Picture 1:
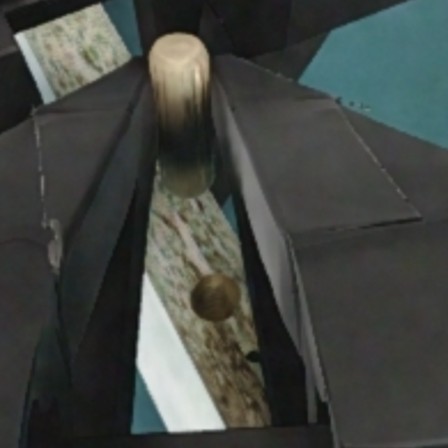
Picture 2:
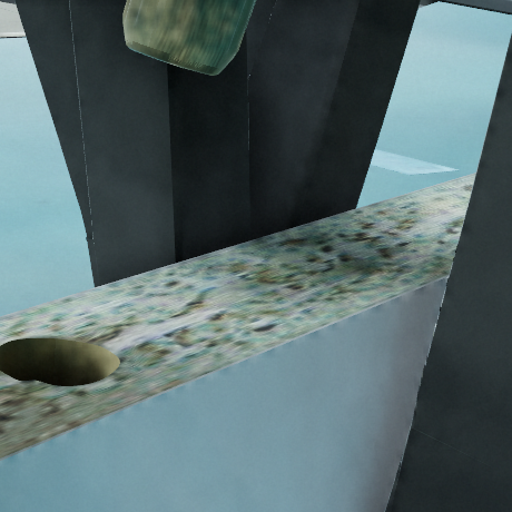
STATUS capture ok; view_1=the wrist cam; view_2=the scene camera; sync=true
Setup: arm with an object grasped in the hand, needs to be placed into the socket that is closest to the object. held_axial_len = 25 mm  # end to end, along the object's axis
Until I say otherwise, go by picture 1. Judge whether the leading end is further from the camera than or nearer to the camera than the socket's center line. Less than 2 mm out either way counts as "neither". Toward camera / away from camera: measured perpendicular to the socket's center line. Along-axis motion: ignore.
Further

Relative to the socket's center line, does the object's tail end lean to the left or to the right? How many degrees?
1° left

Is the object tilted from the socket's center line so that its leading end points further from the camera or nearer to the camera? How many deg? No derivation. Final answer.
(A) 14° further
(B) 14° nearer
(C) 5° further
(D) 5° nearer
B

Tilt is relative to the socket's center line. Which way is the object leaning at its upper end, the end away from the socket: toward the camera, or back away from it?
Back away from it
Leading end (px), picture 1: (188, 186)
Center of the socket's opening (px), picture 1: (215, 297)
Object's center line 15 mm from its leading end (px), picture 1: (181, 103)
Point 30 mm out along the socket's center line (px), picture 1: (210, 183)
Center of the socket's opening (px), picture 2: (56, 360)
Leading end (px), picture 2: (171, 63)
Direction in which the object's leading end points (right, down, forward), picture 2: [-0.29, 0.90, 0.33]
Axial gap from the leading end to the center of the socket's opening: 18.4 mm
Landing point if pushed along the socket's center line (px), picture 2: (143, 331)
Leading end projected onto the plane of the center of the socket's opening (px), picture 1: (192, 253)

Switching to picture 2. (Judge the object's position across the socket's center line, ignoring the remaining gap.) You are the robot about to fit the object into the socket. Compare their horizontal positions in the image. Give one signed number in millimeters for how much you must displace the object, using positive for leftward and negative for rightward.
+5.7 mm

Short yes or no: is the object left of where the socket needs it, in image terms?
No
